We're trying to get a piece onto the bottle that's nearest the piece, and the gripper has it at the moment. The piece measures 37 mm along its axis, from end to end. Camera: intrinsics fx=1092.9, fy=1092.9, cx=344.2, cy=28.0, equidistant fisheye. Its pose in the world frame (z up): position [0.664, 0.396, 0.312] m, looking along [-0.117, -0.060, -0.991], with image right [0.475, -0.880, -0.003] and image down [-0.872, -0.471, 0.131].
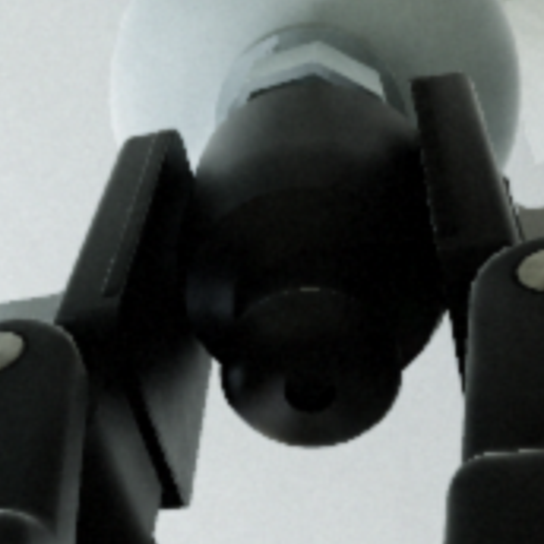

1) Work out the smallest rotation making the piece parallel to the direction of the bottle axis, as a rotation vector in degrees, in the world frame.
[-6, 10, 0]

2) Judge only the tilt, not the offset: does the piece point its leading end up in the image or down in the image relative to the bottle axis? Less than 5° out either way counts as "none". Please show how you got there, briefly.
Leading end at (316, 192)
30 mm back along its center line: (311, 346)
If it were straight, that would be at (307, 287)
The difference has a component of 61.8 px down in the image
At about 10.42 px/mm, that's 61.8 / 10.42 = 5.9 mm
Its back end leans asin(5.9 / 30) = 11° that way, so its leading end points up in the image
Answer: up

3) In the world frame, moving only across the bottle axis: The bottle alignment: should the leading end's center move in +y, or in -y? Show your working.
Move right ≈ -1.5 mm, along [0.48, -0.88, 0.00]
Move down in the image ≈ -2.8 mm, along [-0.88, -0.48, 0.00]
y: -1.5 × -0.88 + -2.8 × -0.48 = 2.7 mm
Answer: +y

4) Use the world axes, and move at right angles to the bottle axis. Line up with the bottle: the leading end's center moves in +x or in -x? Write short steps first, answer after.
Move right ≈ -1.5 mm, along [0.48, -0.88, 0.00]
Move down in the image ≈ -2.8 mm, along [-0.88, -0.48, 0.00]
x: -1.5 × 0.48 + -2.8 × -0.88 = 1.7 mm
Answer: +x

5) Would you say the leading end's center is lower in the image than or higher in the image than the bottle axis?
lower

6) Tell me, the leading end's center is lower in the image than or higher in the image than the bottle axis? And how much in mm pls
2.8 mm lower

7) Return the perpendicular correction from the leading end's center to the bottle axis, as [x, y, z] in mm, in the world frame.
[1.8, 2.6, 0.0]

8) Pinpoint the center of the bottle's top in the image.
(305, 155)

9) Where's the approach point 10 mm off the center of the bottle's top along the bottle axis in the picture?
(302, 177)

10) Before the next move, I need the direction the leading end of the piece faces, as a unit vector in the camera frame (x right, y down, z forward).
[-0.01, -0.32, 0.95]

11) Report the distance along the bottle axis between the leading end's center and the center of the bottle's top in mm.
Can't tell exactly from nearly end-on: probably 0 to 12 mm. A look from the side would help.

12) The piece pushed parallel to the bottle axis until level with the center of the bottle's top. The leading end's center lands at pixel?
(318, 178)
